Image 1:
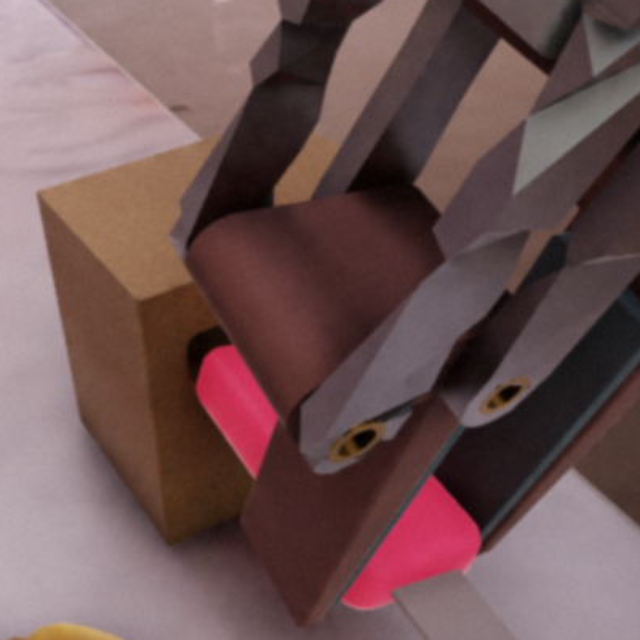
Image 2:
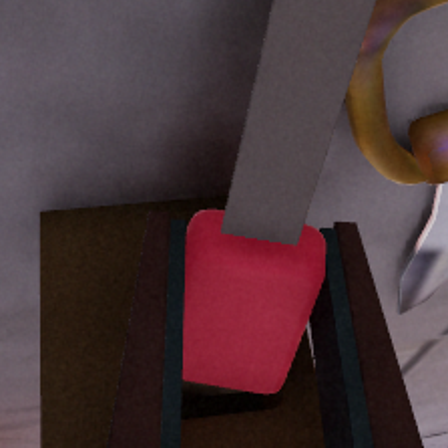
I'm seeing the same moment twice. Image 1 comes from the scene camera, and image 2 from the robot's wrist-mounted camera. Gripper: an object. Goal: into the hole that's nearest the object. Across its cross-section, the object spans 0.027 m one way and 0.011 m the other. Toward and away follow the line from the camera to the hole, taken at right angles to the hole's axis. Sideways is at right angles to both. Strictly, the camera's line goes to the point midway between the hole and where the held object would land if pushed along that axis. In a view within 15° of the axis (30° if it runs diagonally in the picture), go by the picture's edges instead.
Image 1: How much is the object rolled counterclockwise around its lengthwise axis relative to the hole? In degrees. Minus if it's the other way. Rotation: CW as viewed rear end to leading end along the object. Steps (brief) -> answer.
Across its leading end, its midline runs from (196, 365) to (296, 351)
Matched to the hole, that would run from (195, 377) to (299, 339)
So it's rolled about 15° clockwise
So: -15

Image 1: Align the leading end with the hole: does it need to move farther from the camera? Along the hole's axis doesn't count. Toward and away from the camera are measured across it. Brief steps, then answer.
Image 1: leading end at (248, 358), hole at (249, 338)
Image 2: leading end at (225, 368), hole at (221, 386)
Let g be the gap along the axis, d the offset away from image 1's camera, and s the offset downward in image 1
s ≈ 3.0 mm
In image 1 it looks 2.6 mm out along the axis: 0.73 g + 0.69 d - 0.01 s = 2.6
In image 2 it looks -0.3 mm across the axis (right is positive): -0.83 d + 0.55 s = -0.3
Solving: g = 1.4 mm, d = 2.3 mm
So: no

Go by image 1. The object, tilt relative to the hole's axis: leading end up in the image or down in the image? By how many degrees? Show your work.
Leading end at (248, 358)
50 mm back along its center line: (395, 543)
If it were straight, that would be at (409, 517)
The difference has a component of 29.0 px down in the image
At about 6.08 px/mm, that's 29.0 / 6.08 = 4.8 mm
Its rear end leans asin(4.8 / 50) = 6° that way, so its leading end points up in the image
So: up, 6°

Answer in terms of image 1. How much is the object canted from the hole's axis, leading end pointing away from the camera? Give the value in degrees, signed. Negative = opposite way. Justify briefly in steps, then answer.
If it were straight, the object would be seen about 48° from end-on
It's seen about 52° from end-on
Its rear end leans 52 - 48 = 4° farther from the camera, so its leading end points closer to the camera
So: -4
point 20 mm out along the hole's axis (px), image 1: (306, 392)
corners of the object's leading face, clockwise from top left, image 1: (202, 345), (303, 331), (289, 369), (191, 385)
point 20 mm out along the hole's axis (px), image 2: (228, 359)
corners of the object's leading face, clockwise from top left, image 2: (178, 339), (277, 356), (274, 398), (171, 381)
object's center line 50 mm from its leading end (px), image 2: (253, 258)
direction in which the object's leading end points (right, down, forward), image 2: [-0.08, 0.70, 0.71]
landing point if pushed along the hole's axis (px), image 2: (224, 370)
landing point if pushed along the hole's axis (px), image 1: (244, 354)

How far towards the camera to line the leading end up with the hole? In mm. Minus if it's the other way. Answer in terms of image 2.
+3.8

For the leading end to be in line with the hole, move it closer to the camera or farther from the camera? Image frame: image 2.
closer
